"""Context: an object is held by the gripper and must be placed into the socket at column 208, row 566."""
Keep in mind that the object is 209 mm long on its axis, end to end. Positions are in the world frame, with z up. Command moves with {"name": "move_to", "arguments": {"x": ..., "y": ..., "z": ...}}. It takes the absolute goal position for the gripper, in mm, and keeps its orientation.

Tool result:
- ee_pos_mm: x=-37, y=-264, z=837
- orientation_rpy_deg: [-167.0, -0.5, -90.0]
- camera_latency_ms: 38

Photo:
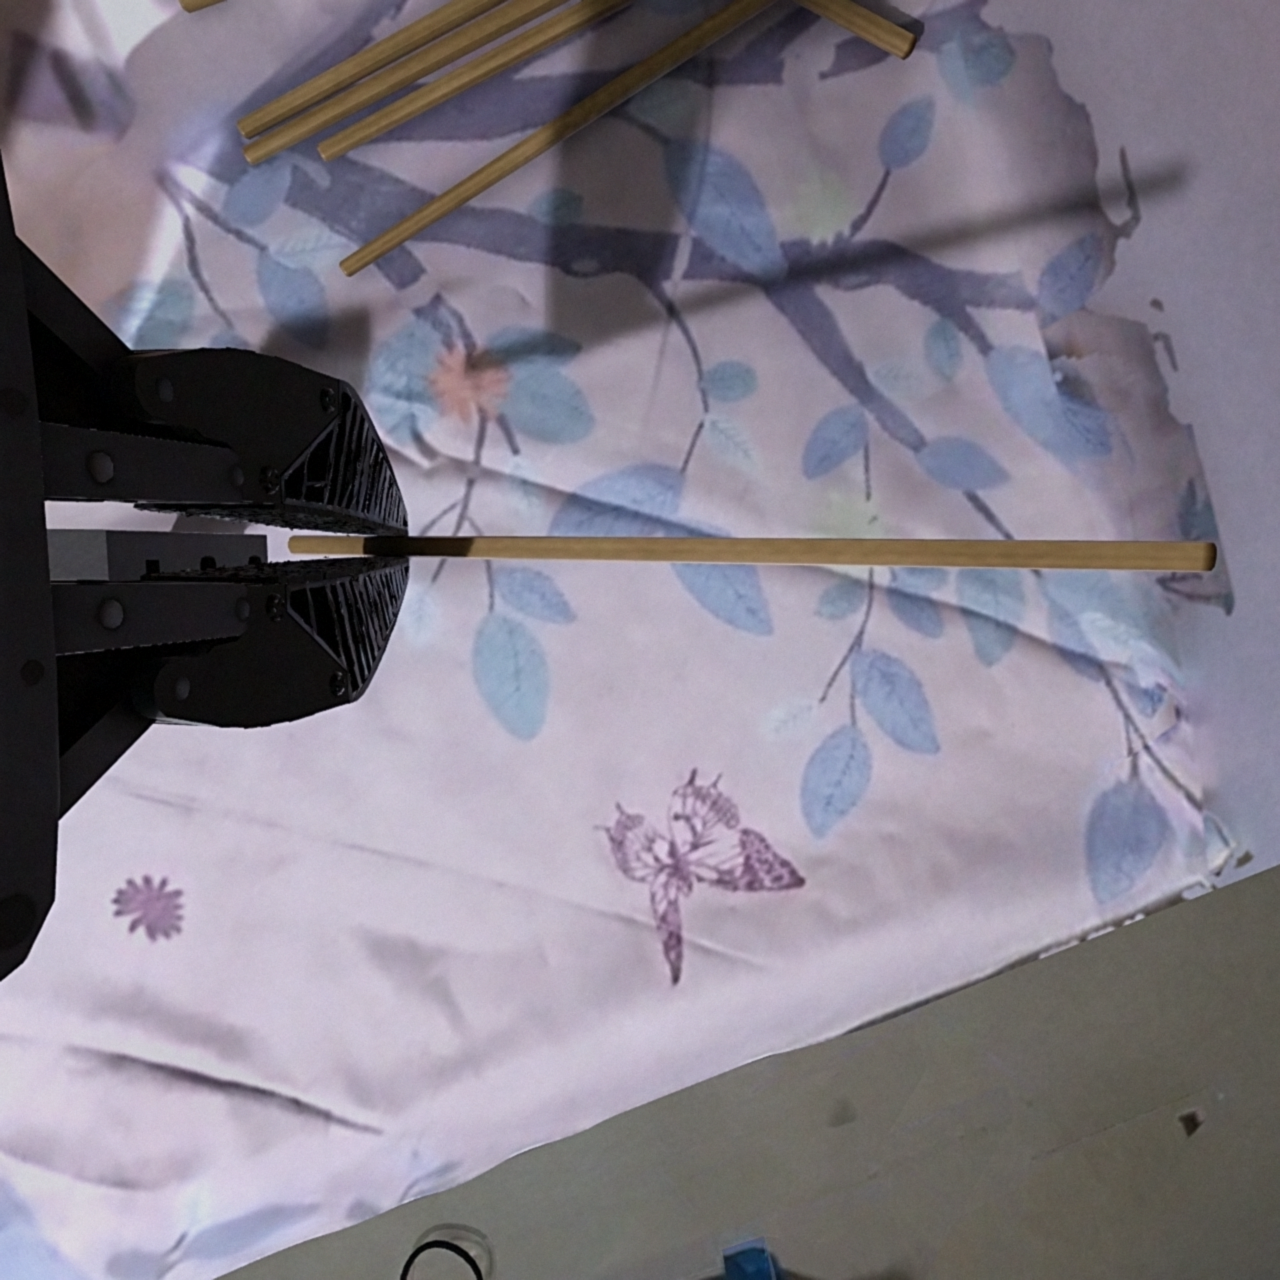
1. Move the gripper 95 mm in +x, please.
{"name": "move_to", "arguments": {"x": 58, "y": -264, "z": 837}}

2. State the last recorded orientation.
[-167.0, -0.5, -90.0]
